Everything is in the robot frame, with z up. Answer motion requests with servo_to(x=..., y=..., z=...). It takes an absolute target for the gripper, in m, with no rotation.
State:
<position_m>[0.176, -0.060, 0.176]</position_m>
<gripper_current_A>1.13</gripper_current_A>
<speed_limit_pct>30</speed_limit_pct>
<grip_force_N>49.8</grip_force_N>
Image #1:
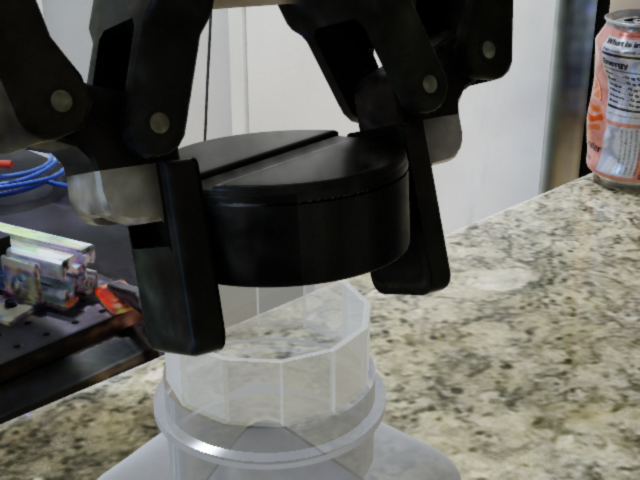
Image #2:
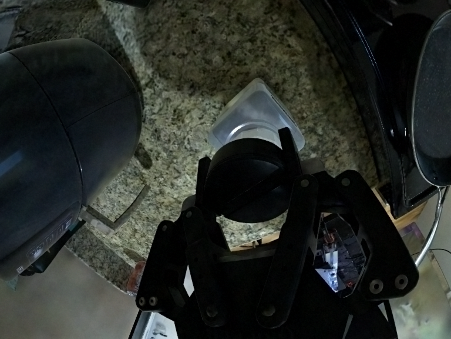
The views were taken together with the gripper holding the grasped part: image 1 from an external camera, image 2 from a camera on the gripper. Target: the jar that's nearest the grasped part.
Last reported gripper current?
1.13 A
